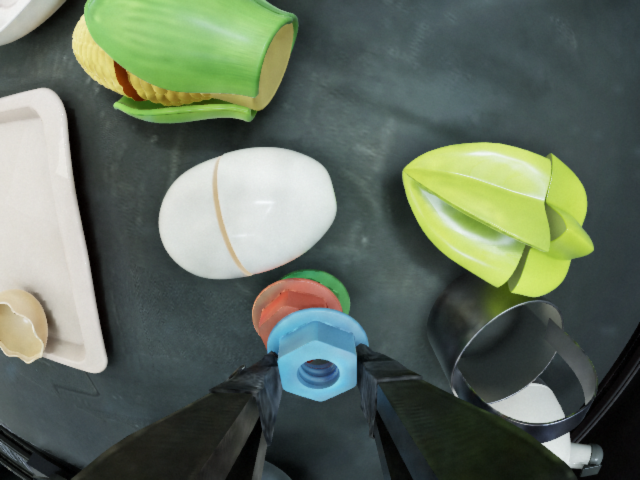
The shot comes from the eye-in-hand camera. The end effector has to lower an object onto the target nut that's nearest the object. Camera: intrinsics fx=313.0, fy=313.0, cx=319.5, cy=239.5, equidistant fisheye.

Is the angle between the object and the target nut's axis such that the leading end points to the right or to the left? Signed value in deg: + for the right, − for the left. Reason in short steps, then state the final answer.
Leading end at [317, 348]
10 mm back along its center line: [318, 367]
If it were straight, that would be at [318, 368]
The difference has a component of 0.2 px to the left
At about 3.18 px/mm, that's 0.2 / 3.18 = 0.1 mm
Its tail end leans asin(0.1 / 10) = 1° that way, so its leading end points to the right
Answer: 1
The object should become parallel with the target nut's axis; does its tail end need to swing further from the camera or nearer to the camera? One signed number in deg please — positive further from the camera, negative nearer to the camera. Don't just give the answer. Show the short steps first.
Leading end at [317, 348]
10 mm back along its center line: [318, 367]
If it were straight, that would be at [318, 368]
The difference has a component of 0.3 px nearer to the camera
At about 2.24 px/mm, that's 0.3 / 2.24 = 0.1 mm
Its tail end leans asin(0.1 / 10) = 1° that way, so its leading end points further from the camera
Answer: 1
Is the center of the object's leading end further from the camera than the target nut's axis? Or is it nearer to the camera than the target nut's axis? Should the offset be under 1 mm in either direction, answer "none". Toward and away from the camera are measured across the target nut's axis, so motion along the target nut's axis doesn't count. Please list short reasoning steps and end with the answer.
Leading end at [317, 348], target nut at [296, 338]
Gap along the axis ≈ 2.6 mm
Pushed straight on, it lands at [317, 343]
Its miss has a component of 4.9 px further from the camera
Scale that way ≈ 2.22 px/mm
Offset = 4.9 / 2.22 = 2.2 mm
Answer: further
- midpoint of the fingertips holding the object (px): [318, 358]
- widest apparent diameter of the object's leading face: 101 px
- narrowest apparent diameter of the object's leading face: 77 px
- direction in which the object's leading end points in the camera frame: [-0.02, -0.33, 0.94]
